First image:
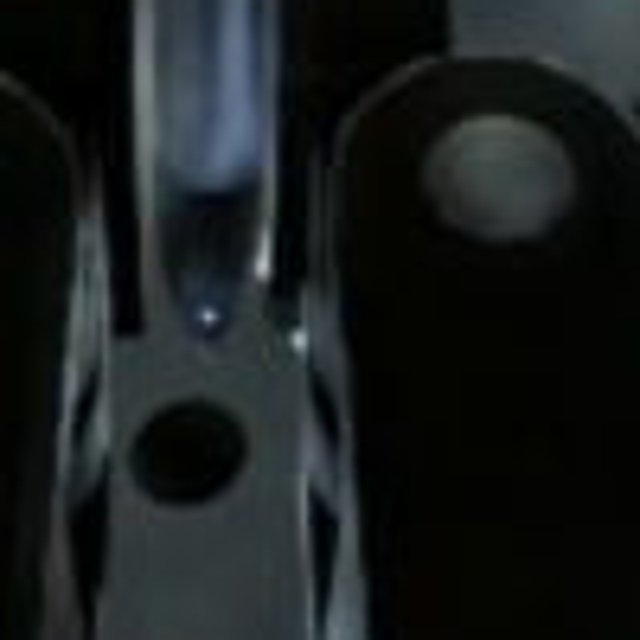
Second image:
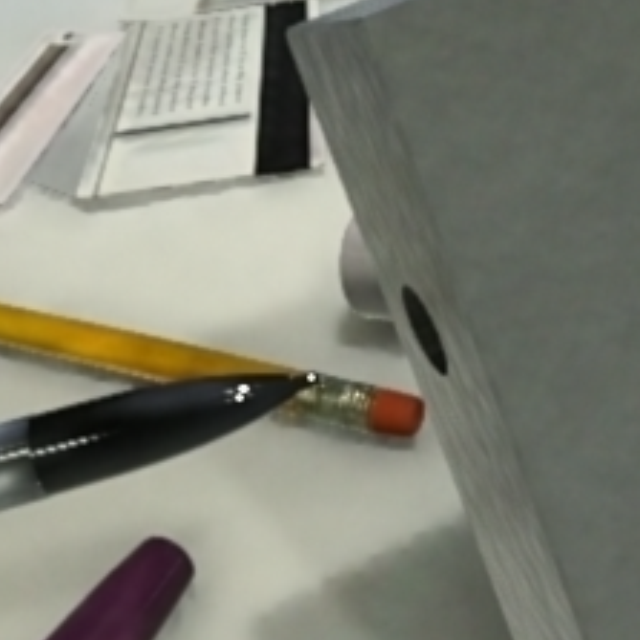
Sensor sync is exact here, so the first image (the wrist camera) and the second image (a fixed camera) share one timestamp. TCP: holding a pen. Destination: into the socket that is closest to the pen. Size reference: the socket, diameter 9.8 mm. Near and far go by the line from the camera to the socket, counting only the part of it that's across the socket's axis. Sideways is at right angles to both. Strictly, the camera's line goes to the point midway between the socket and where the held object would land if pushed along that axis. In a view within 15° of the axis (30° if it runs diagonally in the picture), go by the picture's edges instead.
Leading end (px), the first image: [209, 347]
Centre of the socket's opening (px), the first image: [188, 452]
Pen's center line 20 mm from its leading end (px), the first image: [208, 208]
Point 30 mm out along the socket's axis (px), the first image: [75, 270]
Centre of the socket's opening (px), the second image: [424, 330]
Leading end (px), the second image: [319, 378]
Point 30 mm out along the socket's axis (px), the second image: [138, 461]
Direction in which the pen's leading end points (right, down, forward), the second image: [0.96, -0.26, 0.04]
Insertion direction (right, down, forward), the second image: [0.89, -0.38, 0.25]
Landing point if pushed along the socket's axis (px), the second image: [412, 335]
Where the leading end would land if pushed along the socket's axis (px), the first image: [242, 406]
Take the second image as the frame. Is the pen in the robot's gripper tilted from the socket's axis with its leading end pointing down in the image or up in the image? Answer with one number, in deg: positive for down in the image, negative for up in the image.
9
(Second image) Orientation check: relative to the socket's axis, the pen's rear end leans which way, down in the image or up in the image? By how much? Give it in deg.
9 degrees up
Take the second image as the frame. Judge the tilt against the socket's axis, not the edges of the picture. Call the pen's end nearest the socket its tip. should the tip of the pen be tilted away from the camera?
yes
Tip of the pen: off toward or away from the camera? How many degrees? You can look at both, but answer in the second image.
Toward, 11°
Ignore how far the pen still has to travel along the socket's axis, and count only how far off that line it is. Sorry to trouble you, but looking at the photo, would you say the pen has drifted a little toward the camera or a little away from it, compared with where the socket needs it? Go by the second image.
away
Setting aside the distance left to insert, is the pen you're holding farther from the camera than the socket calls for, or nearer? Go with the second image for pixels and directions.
Farther
